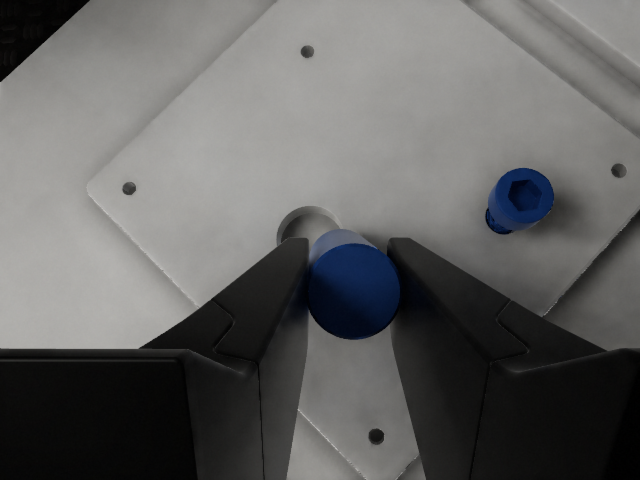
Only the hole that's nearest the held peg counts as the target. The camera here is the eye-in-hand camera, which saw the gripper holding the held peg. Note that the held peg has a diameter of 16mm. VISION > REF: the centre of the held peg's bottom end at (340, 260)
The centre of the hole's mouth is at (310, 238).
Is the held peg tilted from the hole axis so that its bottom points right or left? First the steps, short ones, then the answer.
Bottom at (340, 260)
30 mm back along its center line: (347, 276)
If it were straight, that would be at (335, 235)
The difference has a component of 11.5 px right
At about 5.07 px/mm, that's 11.5 / 5.07 = 2.3 mm
Its tail end leans asin(2.3 / 30) = 4° that way, so its bottom points left
So: left

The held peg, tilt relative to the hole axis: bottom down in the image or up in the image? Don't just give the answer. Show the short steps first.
Bottom at (340, 260)
30 mm back along its center line: (347, 276)
If it were straight, that would be at (335, 235)
The difference has a component of 40.3 px down in the image
At about 4.99 px/mm, that's 40.3 / 4.99 = 8.1 mm
Its tail end leans asin(8.1 / 30) = 16° that way, so its bottom points up in the image
So: up

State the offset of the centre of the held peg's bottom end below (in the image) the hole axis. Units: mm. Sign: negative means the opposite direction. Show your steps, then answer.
Bottom at (340, 260), hole at (310, 238)
Gap along the axis ≈ 3.5 mm
Pushed straight in, it lands at (341, 263)
Its miss has a component of 25.5 px down in the image
Scale that way ≈ 3.83 px/mm
Offset = 25.5 / 3.83 = 6.7 mm
So: 6.7
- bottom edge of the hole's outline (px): (309, 271)
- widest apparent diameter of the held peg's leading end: 64 px
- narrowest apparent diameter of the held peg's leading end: 63 px
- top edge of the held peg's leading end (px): (341, 228)
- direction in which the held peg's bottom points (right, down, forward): [-0.01, -0.07, 1.00]
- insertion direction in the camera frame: [0.07, 0.20, 0.98]
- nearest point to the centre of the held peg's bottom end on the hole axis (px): (308, 235)
